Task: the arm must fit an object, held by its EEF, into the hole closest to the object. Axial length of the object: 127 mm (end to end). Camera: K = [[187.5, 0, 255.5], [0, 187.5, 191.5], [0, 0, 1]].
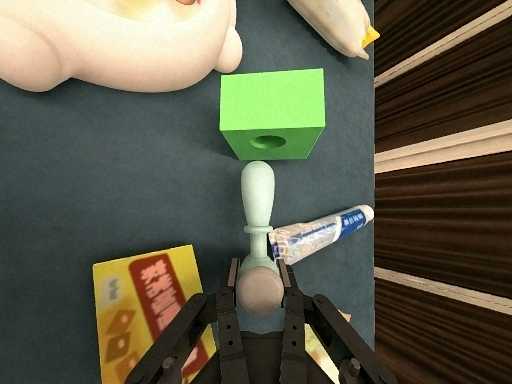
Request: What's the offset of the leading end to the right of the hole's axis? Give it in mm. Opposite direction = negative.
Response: -10.0

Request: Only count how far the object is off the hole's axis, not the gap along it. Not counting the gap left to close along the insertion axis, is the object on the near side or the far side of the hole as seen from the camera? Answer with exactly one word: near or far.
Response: far

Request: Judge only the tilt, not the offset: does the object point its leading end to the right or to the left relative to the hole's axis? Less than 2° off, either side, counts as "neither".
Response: neither

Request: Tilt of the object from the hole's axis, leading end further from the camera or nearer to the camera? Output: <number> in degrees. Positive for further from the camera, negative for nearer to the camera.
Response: 1
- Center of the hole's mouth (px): (268, 142)
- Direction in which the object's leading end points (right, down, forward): [-0.01, -0.99, 0.14]
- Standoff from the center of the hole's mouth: 13.9 mm
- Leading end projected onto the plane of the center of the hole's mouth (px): (257, 147)
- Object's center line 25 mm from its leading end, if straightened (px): (257, 186)
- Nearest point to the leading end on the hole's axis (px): (268, 157)
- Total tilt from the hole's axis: 2°
